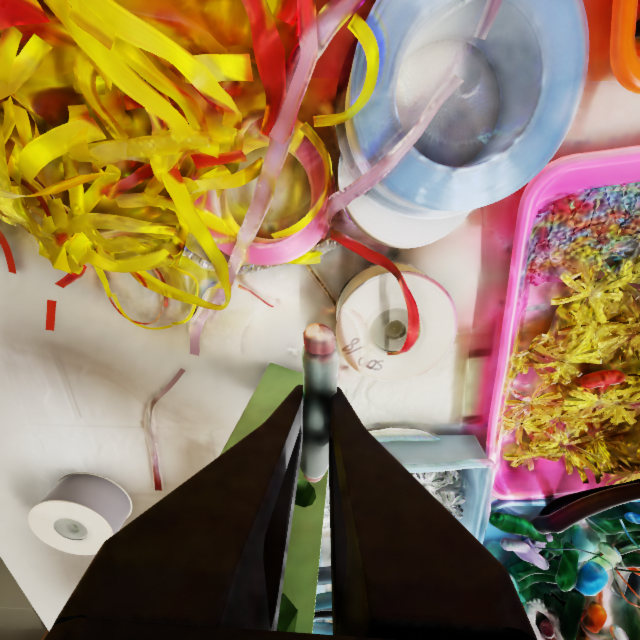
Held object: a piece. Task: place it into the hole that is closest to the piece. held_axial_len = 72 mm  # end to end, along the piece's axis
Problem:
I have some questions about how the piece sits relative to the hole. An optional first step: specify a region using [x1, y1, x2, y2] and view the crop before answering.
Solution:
[210, 370, 380, 540]
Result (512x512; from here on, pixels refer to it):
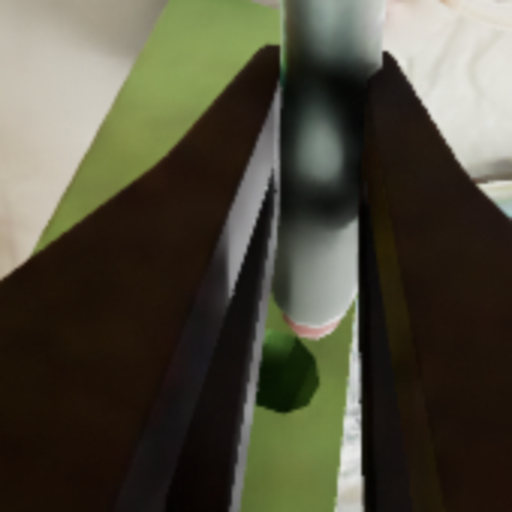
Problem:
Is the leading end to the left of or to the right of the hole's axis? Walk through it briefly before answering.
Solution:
Leading end at (311, 320), hole at (277, 369)
Gap along the axis ≈ 10.8 mm
Pushed straight in, it lands at (289, 371)
Its miss has a component of 11.3 px to the right
Scale that way ≈ 7.12 px/mm
Offset = 11.3 / 7.12 = 1.6 mm
=> Right
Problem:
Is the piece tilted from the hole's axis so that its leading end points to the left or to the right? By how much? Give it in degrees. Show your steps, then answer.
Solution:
Leading end at (311, 320)
50 mm back along its center line: (325, 35)
If it were straight, that would be at (439, 34)
The difference has a component of 101.6 px to the left
At about 8.69 px/mm, that's 101.6 / 8.69 = 11.7 mm
Its back end leans asin(11.7 / 50) = 14° that way, so its leading end points to the right
=> Right, 14°
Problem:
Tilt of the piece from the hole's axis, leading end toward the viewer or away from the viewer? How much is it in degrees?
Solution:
Away, 9°
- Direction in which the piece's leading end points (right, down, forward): [-0.04, 0.89, 0.45]
